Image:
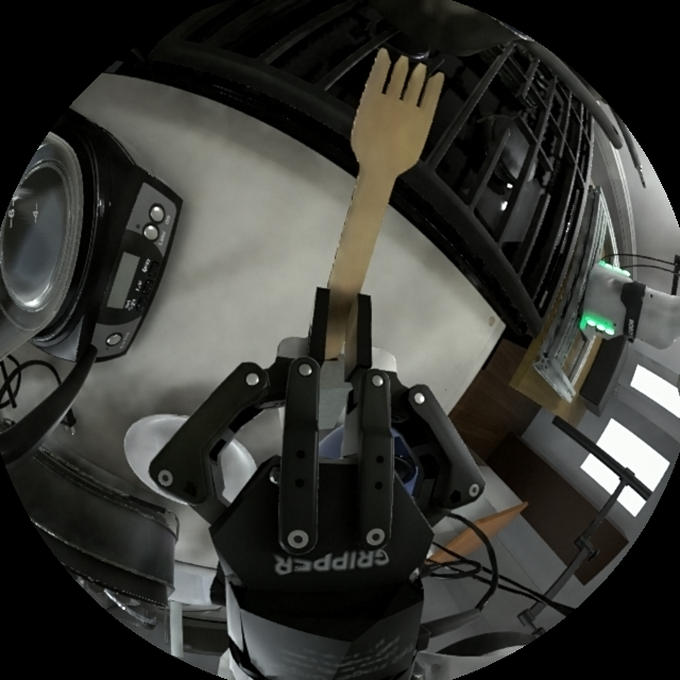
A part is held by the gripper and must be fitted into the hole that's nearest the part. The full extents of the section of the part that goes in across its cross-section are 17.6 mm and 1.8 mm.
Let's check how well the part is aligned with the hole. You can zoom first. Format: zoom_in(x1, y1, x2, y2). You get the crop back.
zoom_in(270, 280, 380, 390)
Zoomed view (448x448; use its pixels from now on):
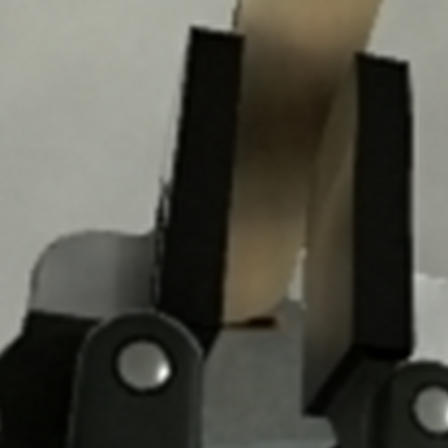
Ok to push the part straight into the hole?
No. Turn the part 3 deg anticlockwise, as seen from its rear end. Then slide it straight in.
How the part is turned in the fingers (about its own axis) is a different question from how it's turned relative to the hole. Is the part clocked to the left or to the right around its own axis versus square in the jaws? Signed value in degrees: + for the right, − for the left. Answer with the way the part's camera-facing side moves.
9
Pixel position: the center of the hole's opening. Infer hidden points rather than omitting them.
[221, 322]
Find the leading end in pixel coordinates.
[221, 319]
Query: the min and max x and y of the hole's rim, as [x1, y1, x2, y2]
[161, 315, 279, 329]
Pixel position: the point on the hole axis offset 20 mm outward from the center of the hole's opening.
[249, 229]
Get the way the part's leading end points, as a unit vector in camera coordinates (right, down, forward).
[-0.23, 0.69, 0.68]
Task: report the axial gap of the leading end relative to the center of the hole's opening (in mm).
0.7 mm
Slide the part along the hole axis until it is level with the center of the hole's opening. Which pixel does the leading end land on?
[221, 321]
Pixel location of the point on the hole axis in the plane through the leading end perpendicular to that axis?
[222, 319]
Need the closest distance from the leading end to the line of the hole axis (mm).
0.2 mm
